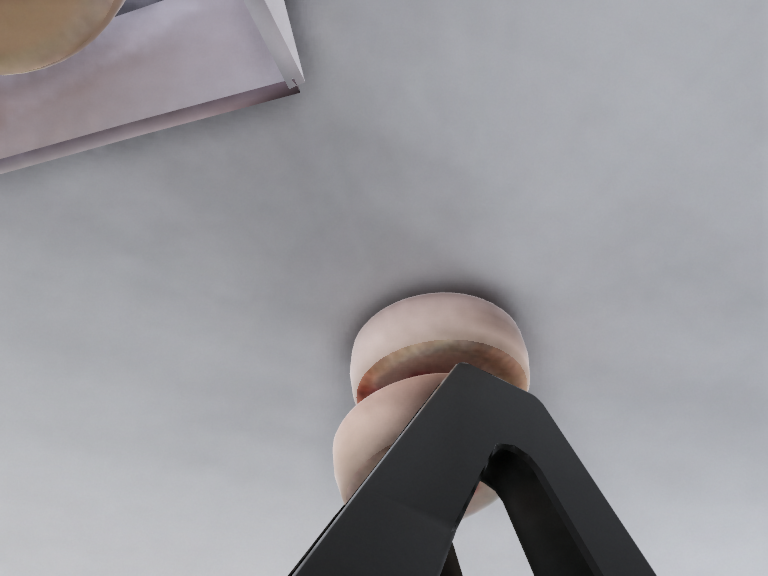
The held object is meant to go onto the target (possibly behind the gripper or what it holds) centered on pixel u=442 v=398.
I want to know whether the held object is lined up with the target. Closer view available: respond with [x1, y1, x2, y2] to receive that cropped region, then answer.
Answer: [210, 136, 650, 576]
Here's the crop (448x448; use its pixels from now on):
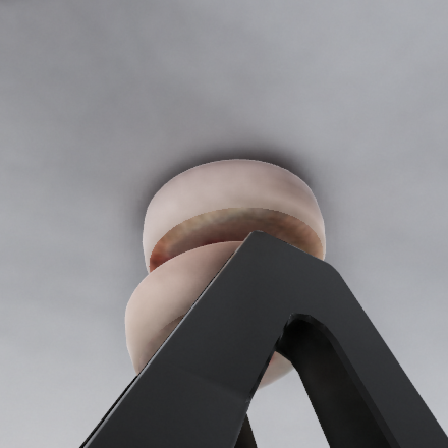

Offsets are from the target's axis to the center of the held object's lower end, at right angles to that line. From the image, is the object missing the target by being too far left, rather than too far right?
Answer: Yes

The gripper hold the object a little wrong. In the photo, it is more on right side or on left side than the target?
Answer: Left side

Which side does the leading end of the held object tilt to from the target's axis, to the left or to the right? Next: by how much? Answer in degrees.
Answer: 9.9 deg left

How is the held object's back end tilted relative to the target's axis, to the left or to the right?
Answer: Right

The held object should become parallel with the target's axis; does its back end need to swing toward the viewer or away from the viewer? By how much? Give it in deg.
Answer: 1.1 deg away

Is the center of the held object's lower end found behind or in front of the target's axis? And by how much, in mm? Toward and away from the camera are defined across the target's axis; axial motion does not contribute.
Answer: 2.4 mm behind

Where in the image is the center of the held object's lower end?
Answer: [213, 296]

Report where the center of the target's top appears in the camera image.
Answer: [236, 267]

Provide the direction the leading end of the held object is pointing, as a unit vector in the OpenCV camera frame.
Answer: [-0.21, -0.68, 0.70]

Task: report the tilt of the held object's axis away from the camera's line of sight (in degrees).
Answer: 55.6

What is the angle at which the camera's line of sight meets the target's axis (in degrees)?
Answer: 54.4

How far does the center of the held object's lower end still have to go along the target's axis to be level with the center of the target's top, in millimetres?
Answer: 3.0 mm

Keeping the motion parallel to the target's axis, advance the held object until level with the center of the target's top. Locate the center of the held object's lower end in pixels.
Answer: [211, 278]

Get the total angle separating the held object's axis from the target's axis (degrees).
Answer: 10.0
